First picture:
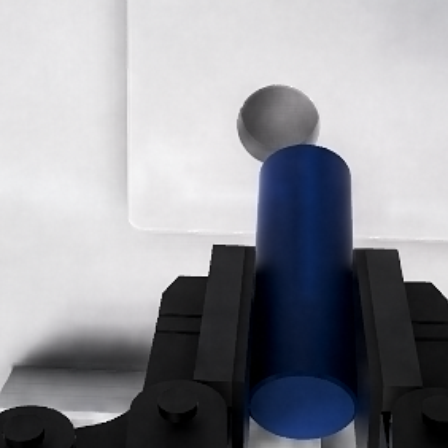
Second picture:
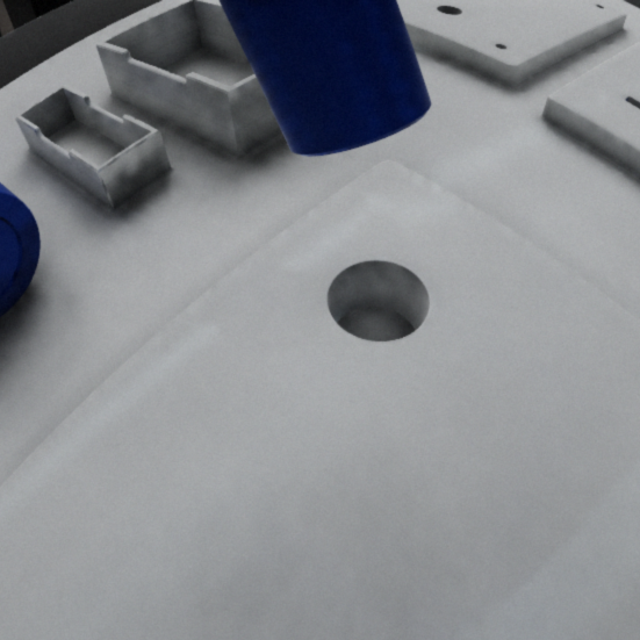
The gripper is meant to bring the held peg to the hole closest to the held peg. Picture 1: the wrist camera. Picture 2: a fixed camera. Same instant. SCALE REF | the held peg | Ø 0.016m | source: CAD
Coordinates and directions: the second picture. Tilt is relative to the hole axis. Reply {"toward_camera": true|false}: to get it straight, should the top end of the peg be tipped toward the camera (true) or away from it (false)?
{"toward_camera": true}

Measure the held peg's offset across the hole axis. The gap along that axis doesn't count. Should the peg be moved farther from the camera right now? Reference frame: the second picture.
Yes

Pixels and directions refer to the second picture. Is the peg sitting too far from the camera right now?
No

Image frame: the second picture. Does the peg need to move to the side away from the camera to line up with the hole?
Yes

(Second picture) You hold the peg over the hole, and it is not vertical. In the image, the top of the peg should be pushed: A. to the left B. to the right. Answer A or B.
B

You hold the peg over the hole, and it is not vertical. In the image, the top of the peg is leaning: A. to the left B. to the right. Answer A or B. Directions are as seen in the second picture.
A

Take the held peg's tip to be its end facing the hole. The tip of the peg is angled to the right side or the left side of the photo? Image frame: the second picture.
It is angled to the right side.

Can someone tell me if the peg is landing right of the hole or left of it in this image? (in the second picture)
It's landing left of it.

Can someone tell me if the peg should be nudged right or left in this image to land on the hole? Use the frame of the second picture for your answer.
It should be nudged right.
